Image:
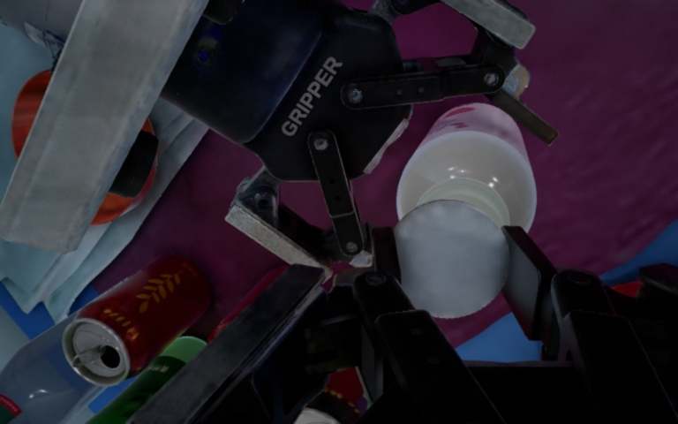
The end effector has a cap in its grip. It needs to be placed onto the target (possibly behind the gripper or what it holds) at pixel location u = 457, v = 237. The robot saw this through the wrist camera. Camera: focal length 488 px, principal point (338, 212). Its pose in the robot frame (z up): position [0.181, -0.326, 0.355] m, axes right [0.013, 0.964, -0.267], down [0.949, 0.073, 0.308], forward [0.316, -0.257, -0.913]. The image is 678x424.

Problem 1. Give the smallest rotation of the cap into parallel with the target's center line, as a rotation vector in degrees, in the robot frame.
[12, 6, 0]
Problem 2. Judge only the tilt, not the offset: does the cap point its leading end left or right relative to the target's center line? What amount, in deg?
Left, 11°
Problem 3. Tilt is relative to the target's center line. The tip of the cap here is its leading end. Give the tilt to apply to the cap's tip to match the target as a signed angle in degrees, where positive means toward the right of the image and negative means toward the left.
+11°
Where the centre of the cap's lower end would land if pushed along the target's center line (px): (448, 230)
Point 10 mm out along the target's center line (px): (456, 247)
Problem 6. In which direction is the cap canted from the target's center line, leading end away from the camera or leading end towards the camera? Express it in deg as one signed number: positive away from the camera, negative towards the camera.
7
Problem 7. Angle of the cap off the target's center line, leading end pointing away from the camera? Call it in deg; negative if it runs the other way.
7
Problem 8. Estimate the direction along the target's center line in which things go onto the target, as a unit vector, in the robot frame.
[0.00, 0.00, -1.00]
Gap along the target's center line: 23.5 mm
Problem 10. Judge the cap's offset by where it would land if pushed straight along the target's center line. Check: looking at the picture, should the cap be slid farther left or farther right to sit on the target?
Farther right
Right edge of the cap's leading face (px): (501, 260)
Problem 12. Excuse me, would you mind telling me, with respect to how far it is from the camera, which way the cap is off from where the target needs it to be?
Too near the camera
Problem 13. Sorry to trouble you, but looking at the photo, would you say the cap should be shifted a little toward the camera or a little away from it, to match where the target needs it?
away
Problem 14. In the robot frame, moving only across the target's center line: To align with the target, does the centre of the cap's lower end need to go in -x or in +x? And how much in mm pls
+x, 2.6 mm
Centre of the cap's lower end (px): (444, 253)
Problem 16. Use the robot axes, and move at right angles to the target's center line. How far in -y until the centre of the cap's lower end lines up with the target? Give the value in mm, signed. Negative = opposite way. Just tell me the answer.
-3.7
